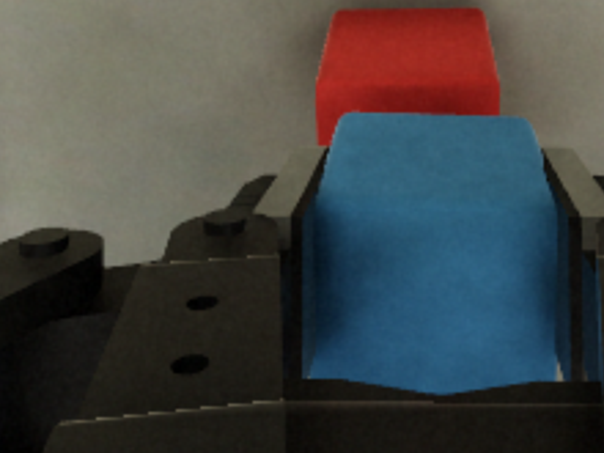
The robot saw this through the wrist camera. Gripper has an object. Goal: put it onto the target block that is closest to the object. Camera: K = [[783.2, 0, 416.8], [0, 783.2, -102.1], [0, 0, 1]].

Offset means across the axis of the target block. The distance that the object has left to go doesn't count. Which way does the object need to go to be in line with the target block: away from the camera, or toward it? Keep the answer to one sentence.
It needs to go away from the camera.

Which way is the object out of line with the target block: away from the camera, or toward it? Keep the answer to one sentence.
It is out of line toward the camera.
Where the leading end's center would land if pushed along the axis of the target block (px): (431, 167)

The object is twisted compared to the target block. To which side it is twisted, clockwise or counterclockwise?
Clockwise

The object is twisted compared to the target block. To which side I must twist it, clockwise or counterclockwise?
Counterclockwise
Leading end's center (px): (432, 212)

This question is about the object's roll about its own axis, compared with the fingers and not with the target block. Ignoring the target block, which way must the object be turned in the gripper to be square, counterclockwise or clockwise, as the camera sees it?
It must be turned counterclockwise in the gripper.

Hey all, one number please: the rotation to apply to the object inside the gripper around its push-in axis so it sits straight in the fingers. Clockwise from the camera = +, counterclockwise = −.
-2°
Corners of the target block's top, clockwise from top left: (314, 86), (499, 84), (496, 256), (324, 258)

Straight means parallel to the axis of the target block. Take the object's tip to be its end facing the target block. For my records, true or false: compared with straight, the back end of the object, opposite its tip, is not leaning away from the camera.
True

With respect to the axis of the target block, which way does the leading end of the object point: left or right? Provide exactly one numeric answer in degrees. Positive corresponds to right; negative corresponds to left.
+1
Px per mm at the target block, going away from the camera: 4.4
